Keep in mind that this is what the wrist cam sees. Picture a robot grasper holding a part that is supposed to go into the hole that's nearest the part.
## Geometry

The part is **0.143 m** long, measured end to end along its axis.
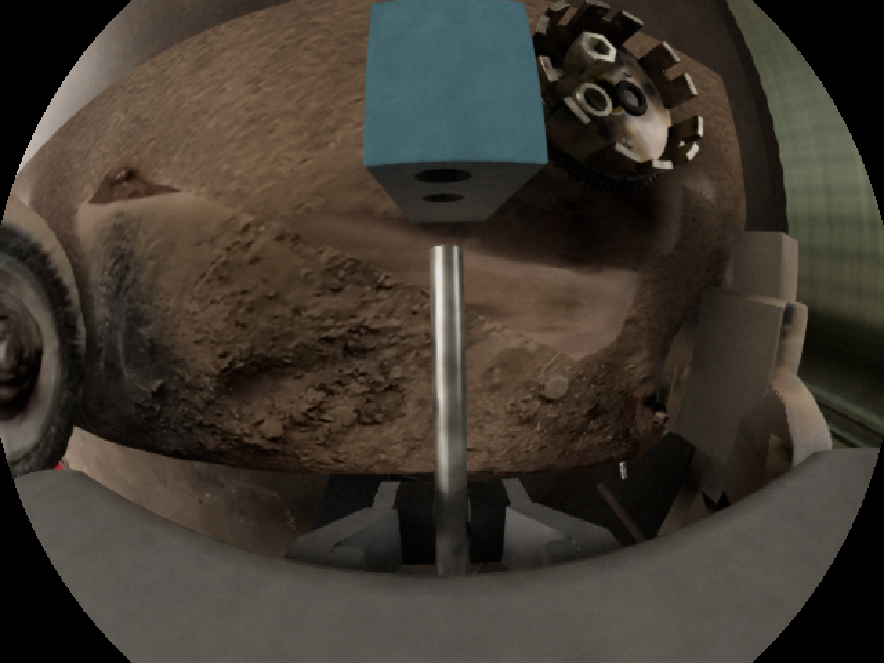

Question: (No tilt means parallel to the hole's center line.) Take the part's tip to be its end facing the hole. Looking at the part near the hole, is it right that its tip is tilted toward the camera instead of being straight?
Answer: No
